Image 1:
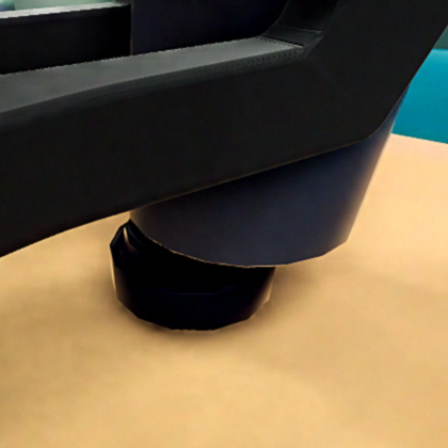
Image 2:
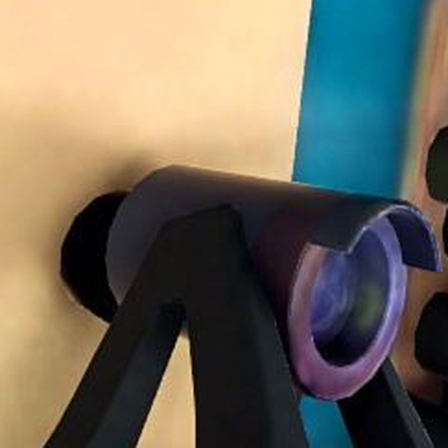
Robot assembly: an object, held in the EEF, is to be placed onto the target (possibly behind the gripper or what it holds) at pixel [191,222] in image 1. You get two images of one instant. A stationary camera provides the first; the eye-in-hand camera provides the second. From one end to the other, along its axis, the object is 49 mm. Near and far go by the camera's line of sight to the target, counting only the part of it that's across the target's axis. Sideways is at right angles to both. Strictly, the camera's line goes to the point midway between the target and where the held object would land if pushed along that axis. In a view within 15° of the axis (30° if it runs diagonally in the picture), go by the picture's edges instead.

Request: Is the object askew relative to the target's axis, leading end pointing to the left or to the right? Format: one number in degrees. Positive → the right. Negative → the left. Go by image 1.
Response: -3.2
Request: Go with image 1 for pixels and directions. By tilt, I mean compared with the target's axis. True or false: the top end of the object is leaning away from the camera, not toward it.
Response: True
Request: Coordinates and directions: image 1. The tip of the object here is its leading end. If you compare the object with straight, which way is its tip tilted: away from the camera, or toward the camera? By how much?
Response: Toward the camera, 2.4 degrees
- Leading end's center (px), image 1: [233, 209]
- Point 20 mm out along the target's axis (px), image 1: [199, 77]
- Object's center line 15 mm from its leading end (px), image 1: [254, 99]
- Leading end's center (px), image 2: [170, 242]
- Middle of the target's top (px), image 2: [146, 264]
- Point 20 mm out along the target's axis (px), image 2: [216, 297]
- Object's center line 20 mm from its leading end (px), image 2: [244, 263]
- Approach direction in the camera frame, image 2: [-0.71, -0.08, 0.70]
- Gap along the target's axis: 2 mm
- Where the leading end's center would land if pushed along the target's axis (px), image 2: [165, 240]
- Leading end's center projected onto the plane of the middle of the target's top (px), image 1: [232, 219]
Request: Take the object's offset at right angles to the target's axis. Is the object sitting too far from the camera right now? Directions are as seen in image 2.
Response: Yes
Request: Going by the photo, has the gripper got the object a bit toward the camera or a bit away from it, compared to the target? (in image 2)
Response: A bit away from the camera, 2 mm.
